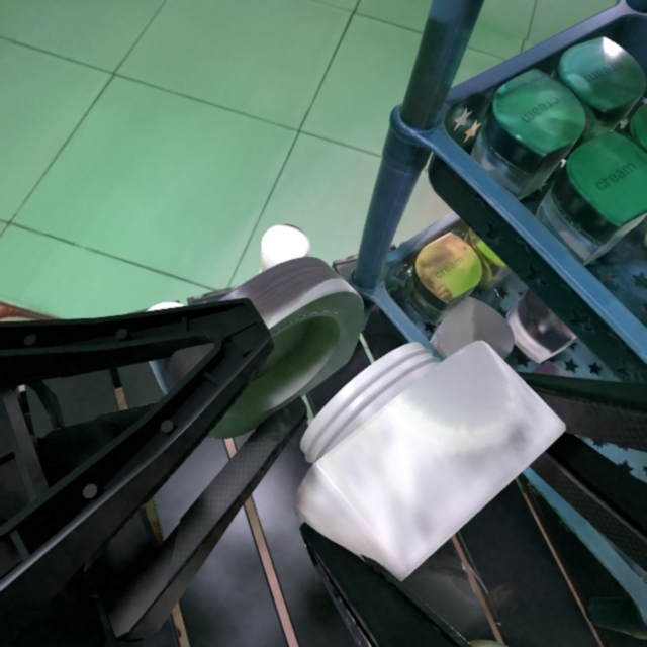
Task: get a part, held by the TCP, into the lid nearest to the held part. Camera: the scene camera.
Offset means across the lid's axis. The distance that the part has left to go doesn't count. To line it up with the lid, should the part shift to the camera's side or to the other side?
the other side
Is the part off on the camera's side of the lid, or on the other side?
the camera's side
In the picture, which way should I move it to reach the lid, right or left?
left
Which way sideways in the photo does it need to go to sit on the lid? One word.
left
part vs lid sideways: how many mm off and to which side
9.9 mm, right
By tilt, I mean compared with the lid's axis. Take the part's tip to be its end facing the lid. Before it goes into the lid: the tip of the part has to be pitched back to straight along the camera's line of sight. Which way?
Away from the lens
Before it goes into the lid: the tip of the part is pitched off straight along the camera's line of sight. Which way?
Toward the lens
